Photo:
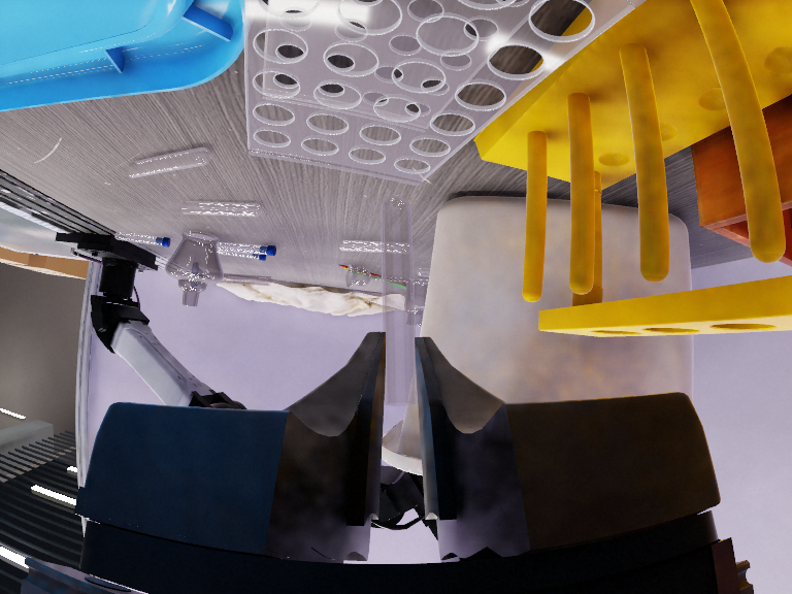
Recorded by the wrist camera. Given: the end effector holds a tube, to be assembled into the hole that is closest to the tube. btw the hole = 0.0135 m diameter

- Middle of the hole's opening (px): x=412, y=166
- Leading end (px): x=395, y=196
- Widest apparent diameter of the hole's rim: 34 px
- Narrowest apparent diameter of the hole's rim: 14 px
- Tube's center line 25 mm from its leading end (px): x=397, y=259
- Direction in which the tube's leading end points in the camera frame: [-0.02, -0.99, 0.15]
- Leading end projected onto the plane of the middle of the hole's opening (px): x=399, y=164
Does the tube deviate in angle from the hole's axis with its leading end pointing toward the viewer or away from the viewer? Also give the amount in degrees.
3° away
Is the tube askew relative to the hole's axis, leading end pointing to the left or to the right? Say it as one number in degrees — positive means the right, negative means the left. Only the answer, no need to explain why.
-7
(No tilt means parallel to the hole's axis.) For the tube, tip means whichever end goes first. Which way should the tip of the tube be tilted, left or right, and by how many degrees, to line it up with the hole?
Right, 7 degrees
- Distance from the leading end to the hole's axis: 5.2 mm
